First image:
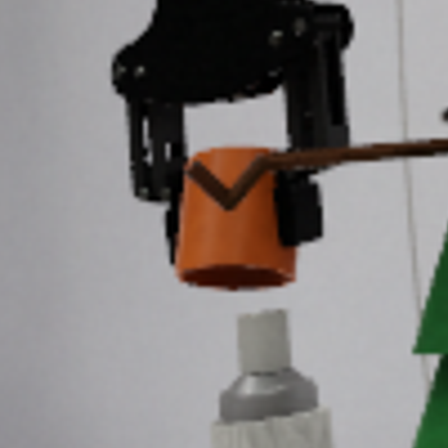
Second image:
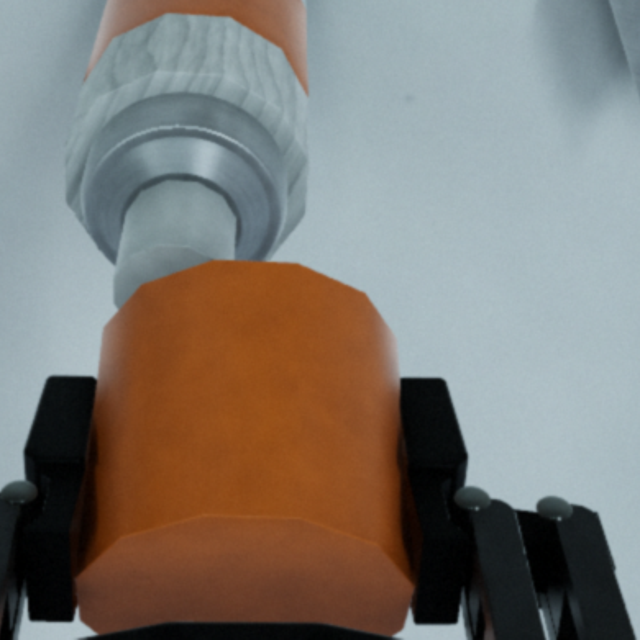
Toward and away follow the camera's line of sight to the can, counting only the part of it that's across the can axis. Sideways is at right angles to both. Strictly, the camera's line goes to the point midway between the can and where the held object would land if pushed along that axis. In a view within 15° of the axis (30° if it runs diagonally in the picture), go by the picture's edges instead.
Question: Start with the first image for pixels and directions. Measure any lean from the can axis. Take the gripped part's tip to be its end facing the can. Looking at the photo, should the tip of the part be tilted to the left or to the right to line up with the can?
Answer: To the right.
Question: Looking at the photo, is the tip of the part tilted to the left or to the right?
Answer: To the left.
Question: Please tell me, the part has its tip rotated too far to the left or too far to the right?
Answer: Too far to the left.
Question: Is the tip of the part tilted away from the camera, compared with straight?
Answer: No
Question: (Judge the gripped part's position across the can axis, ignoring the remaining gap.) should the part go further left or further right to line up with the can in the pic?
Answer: further right
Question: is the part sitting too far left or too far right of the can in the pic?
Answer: too far left
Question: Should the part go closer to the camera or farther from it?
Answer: Closer
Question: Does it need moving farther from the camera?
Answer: No.
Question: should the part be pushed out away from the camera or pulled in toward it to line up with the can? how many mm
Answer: pulled in toward the camera, 9 mm
